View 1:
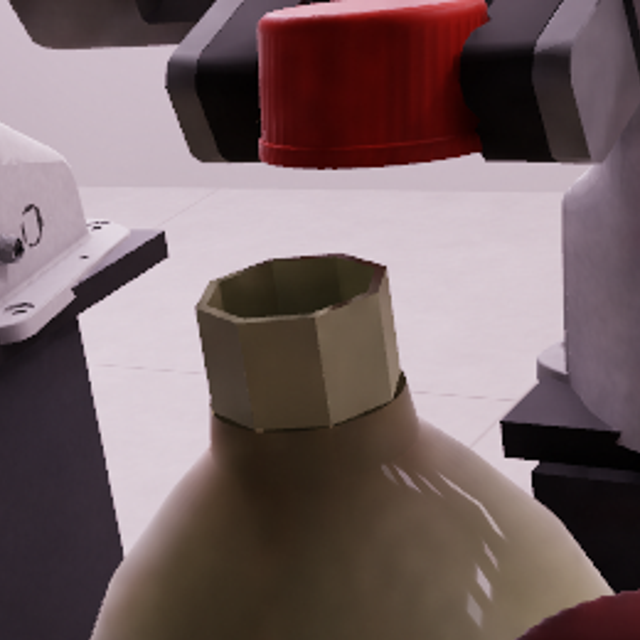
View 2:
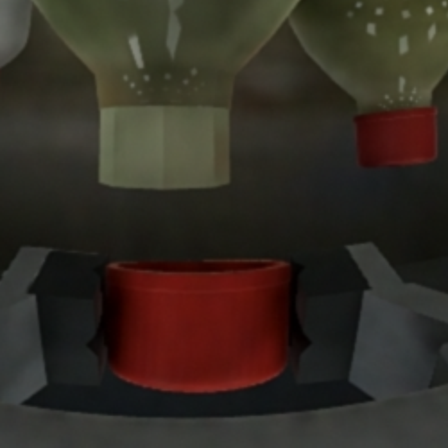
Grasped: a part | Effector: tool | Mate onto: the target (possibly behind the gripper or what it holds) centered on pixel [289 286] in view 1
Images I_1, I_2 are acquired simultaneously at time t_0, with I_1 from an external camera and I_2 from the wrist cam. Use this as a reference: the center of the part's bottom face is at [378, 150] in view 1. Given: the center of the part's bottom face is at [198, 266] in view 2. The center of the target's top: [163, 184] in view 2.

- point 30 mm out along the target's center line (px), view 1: [255, 61]
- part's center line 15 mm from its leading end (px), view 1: [372, 35]
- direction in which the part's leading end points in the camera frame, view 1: [0.10, 0.97, 0.23]
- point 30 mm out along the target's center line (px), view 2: [163, 325]
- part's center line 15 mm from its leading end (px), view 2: [198, 349]
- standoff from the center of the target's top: 13 mm
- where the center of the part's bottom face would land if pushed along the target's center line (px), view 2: [198, 190]
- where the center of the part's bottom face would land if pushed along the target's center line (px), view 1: [391, 246]
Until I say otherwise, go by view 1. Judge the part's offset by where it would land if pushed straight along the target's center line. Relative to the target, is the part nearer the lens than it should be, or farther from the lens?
Farther
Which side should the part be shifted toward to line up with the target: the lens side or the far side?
the lens side
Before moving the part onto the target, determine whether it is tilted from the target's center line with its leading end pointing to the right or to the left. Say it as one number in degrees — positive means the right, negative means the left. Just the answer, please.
-4.4
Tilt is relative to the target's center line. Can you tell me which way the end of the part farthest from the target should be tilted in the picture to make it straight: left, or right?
Left
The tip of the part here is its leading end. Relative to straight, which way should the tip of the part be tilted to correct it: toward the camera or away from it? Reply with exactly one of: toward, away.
away
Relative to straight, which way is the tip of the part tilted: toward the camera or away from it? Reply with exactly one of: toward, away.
toward
